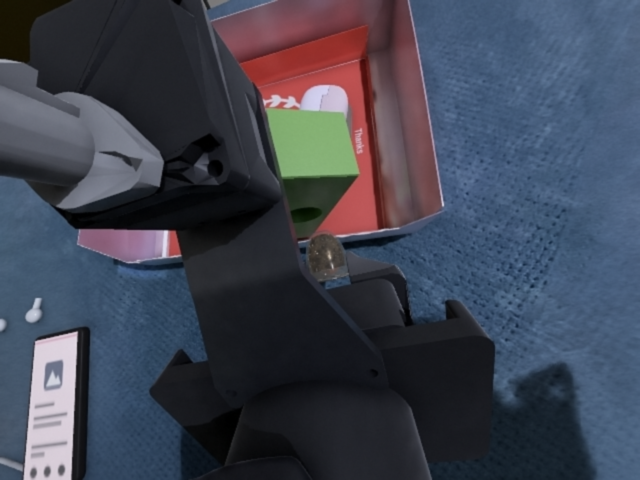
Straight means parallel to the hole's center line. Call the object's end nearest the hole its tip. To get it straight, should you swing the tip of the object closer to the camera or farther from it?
farther
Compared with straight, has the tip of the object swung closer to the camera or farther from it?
closer
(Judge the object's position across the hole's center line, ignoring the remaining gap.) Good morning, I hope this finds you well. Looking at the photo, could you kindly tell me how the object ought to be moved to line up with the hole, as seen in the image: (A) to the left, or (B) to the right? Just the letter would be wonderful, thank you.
A
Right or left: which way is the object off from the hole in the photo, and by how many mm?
Right, 11 mm
